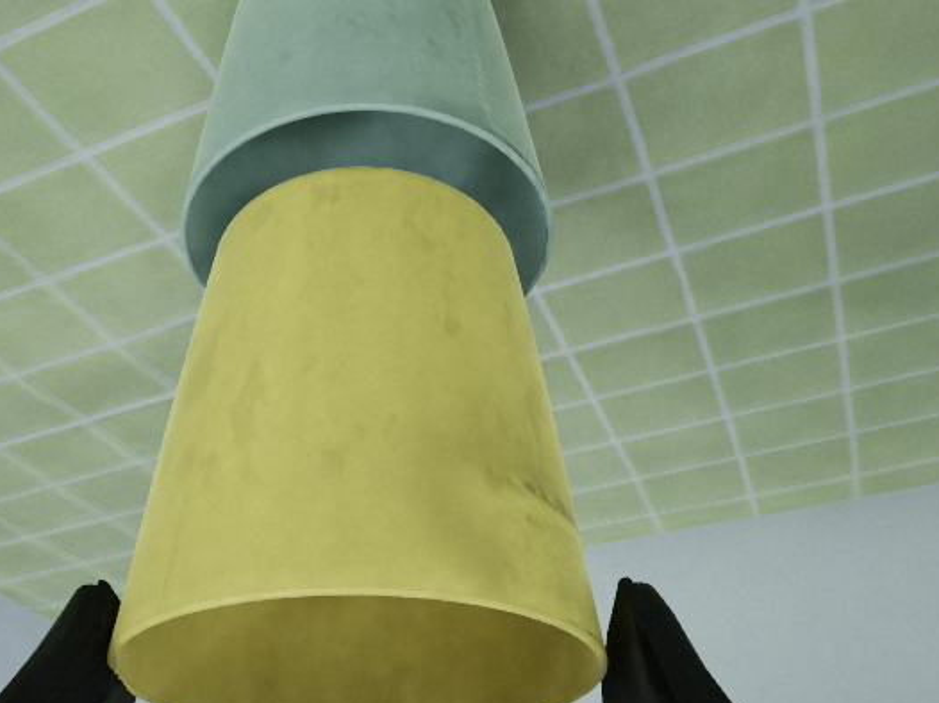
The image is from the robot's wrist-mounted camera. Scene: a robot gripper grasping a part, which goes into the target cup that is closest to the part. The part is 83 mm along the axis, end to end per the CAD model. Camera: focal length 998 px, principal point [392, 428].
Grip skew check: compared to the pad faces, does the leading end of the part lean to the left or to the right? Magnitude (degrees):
0 degrees

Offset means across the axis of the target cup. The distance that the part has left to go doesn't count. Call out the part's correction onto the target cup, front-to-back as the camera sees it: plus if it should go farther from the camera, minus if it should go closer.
+5 mm

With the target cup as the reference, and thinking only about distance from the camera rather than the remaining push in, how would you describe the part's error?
Closer to the camera than the target

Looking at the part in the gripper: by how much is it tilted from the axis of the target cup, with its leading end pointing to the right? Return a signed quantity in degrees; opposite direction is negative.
1
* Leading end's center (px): [364, 261]
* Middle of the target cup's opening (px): [368, 251]
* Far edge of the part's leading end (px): [365, 341]
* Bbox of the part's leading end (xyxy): [225, 160, 503, 341]
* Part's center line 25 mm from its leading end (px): [363, 368]
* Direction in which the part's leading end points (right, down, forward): [-0.01, -0.87, 0.50]
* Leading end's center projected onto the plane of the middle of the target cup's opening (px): [364, 233]
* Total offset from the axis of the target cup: 5 mm
